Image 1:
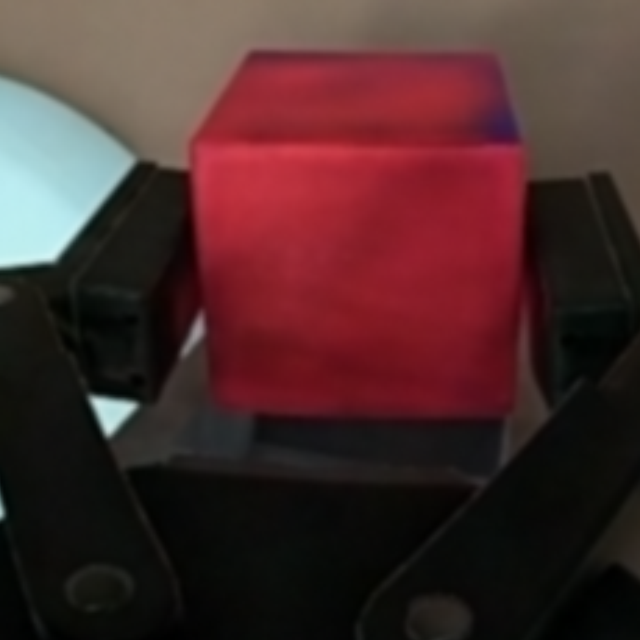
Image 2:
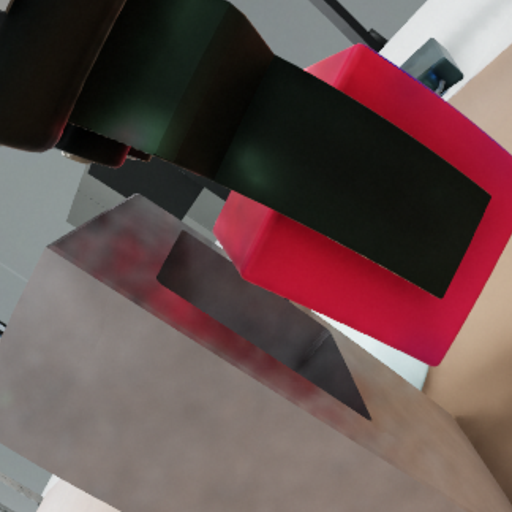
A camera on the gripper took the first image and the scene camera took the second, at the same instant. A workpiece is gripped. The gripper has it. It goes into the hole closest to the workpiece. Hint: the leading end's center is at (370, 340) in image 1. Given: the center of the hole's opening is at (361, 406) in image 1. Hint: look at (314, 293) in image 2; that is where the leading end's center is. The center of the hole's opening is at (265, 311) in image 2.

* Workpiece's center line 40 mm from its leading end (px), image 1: (365, 143)
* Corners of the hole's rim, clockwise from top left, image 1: (259, 329), (514, 365), (503, 503), (167, 446)
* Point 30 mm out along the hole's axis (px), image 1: (375, 256)
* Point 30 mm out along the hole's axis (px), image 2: (341, 212)
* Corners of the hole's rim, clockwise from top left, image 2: (182, 228), (329, 330), (374, 423), (154, 280)
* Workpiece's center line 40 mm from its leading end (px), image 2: (389, 148)
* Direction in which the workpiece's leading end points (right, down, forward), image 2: [-0.43, 0.85, 0.31]
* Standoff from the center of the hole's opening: 10.5 mm
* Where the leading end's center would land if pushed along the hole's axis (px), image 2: (288, 326)
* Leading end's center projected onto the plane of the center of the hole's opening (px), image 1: (365, 389)
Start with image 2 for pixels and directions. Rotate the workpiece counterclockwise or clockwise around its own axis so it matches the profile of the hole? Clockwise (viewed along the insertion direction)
Clockwise
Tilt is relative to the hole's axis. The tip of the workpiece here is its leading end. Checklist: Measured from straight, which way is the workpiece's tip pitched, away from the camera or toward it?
The tip is pitched 2° toward the camera.
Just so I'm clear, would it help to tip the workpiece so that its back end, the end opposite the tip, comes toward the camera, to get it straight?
Yes
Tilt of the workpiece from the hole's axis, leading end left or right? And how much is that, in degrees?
Right, 10°
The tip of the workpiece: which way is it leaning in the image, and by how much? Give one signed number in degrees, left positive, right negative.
-10°
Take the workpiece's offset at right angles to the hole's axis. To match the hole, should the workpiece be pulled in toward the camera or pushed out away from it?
Pulled in
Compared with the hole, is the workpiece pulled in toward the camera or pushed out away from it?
Pushed out
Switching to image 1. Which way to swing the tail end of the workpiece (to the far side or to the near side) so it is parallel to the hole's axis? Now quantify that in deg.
Far side, 9°
